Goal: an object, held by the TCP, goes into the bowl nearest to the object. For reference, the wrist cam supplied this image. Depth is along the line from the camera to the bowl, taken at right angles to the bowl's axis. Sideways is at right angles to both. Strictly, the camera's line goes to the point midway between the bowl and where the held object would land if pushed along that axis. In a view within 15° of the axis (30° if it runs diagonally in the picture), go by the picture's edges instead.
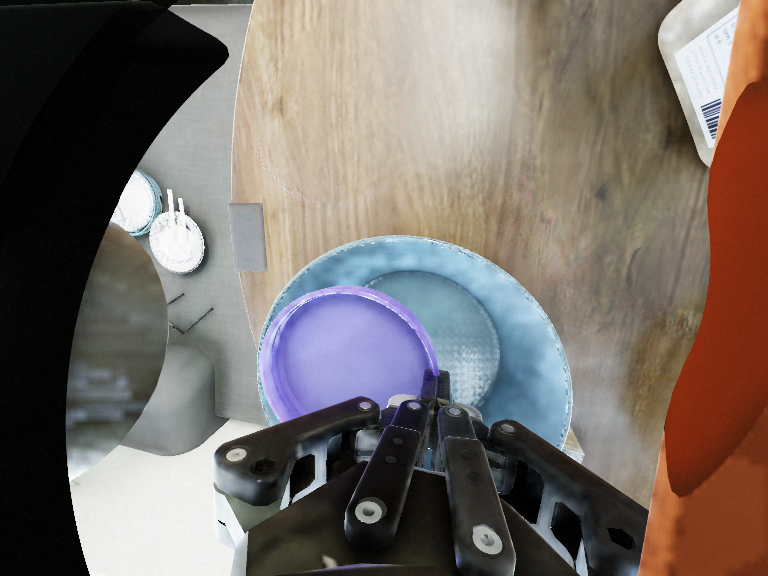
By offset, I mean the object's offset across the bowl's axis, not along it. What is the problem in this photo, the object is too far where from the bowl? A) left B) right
A
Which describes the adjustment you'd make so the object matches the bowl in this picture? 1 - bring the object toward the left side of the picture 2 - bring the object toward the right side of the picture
2
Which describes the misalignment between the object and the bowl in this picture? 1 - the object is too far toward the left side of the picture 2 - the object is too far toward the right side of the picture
1
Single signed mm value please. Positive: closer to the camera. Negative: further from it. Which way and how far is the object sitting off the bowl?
5
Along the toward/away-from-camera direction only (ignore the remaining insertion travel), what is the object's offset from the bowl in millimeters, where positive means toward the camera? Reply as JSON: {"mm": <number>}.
{"mm": 5}
